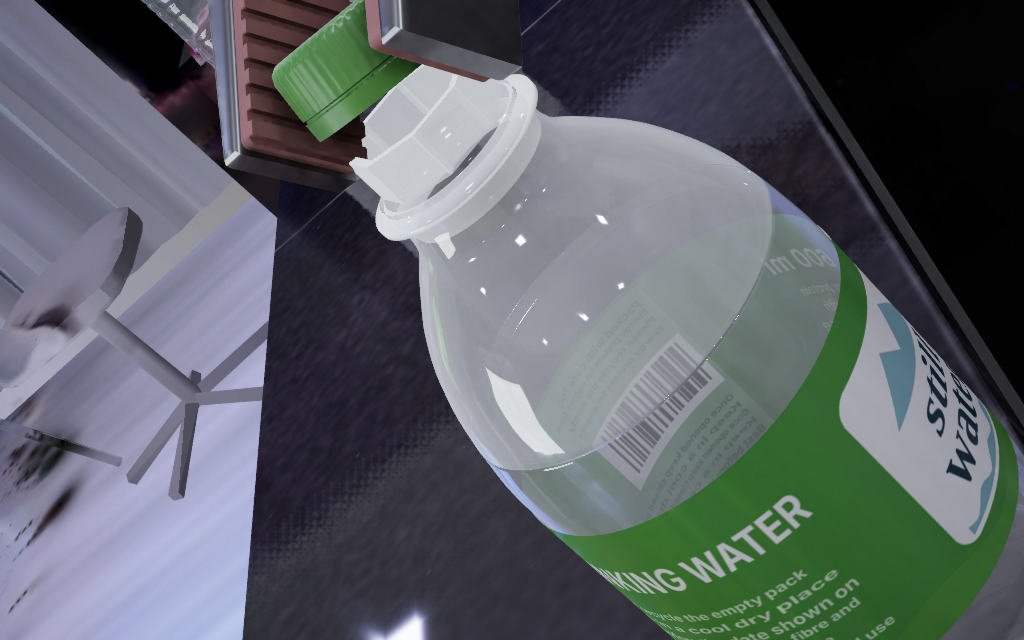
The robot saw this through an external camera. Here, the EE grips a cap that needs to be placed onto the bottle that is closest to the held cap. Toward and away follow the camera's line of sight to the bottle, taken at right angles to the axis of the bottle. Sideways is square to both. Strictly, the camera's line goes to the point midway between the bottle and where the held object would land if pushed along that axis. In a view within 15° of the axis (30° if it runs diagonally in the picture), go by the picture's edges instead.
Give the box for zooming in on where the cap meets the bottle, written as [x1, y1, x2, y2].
[340, 0, 620, 280]
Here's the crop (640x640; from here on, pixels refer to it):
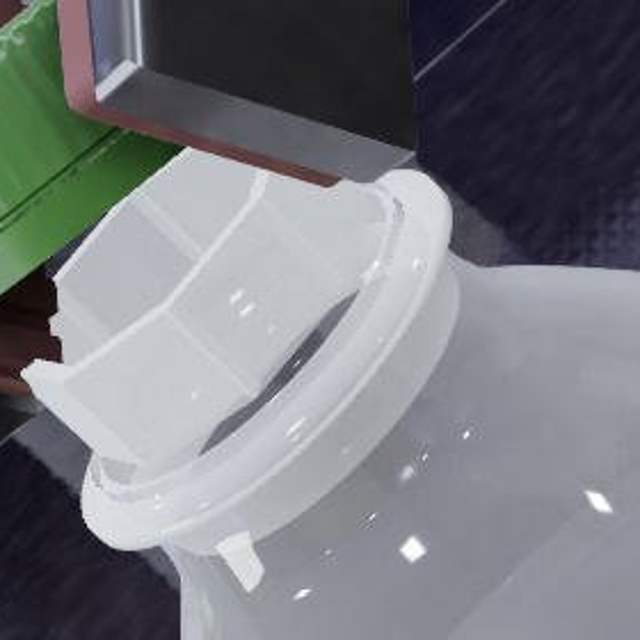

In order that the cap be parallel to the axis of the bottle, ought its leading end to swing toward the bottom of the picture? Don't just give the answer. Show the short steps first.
Leading end at [138, 174]
10 mm back along its center line: [34, 43]
If it were straight, that would be at [23, 60]
The difference has a component of 20.0 px toward the top of the picture
At about 16.64 px/mm, that's 20.0 / 16.64 = 1.2 mm
Its tail end leans asin(1.2 / 10) = 7° that way, so its leading end points toward the bottom of the picture
Answer: no

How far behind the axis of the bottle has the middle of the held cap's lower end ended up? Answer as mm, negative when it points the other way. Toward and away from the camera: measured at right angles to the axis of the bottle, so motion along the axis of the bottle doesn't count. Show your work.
Leading end at [138, 174], bottle at [148, 245]
Gap along the axis ≈ 5.3 mm
Pushed straight on, it lands at [198, 232]
Its miss has a component of 27.4 px toward the viewer
Scale that way ≈ 4.81 px/mm
Offset = 27.4 / 4.81 = 5.7 mm
Answer: -5.7

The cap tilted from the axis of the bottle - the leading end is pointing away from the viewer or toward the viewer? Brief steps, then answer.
If it were straight, the cap would be seen about 74° from end-on
It's seen about 88° from end-on
Its tail end leans 88 - 74 = 14° away from the viewer, so its leading end points toward the viewer
Answer: toward
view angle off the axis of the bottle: 73°
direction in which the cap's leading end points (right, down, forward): [0.62, 0.76, 0.19]
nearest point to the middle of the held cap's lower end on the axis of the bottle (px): [89, 187]
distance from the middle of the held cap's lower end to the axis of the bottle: 6.3 mm
